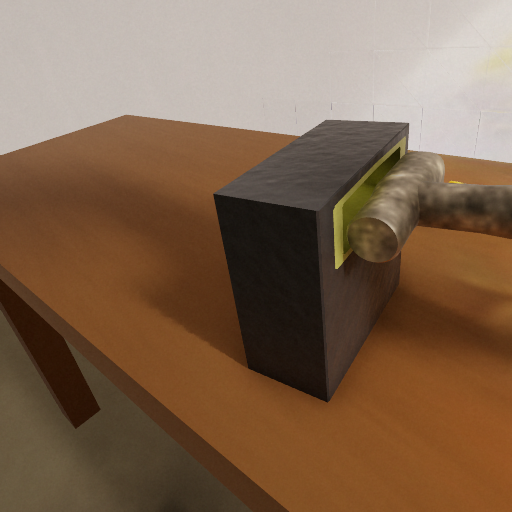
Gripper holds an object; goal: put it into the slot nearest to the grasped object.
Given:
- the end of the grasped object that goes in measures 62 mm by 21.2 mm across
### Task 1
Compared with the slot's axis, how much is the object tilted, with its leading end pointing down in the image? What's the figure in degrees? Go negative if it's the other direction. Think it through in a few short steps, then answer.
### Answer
Leading end at (373, 199)
30 mm back along its center line: (452, 206)
If it were straight, that would be at (452, 210)
The difference has a component of 3.9 px up in the image
At about 2.74 px/mm, that's 3.9 / 2.74 = 1.4 mm
Its rear end leans asin(1.4 / 30) = 3° that way, so its leading end points down in the image
Final answer: +3
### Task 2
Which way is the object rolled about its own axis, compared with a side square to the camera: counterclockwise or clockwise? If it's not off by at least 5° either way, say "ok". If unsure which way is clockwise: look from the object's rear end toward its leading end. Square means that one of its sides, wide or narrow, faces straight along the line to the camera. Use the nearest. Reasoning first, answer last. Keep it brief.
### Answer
Across its leading end, its midline runs from (373, 184) to (374, 214)
Square to the camera, that would run from (375, 183) to (371, 216)
So it's rolled about 27° counterclockwise
Final answer: counterclockwise
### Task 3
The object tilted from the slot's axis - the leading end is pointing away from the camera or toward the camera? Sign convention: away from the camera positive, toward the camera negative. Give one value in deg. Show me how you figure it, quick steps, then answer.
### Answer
If it were straight, the object would be seen about 72° from end-on
It's seen about 71° from end-on
Its rear end leans 72 - 71 = 1° toward the camera, so its leading end points away from the camera
Final answer: +1
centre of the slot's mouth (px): (374, 195)
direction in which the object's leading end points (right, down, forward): [-0.82, -0.16, 0.55]
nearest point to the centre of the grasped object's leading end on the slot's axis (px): (376, 195)
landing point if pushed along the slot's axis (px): (371, 199)
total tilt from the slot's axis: 3°
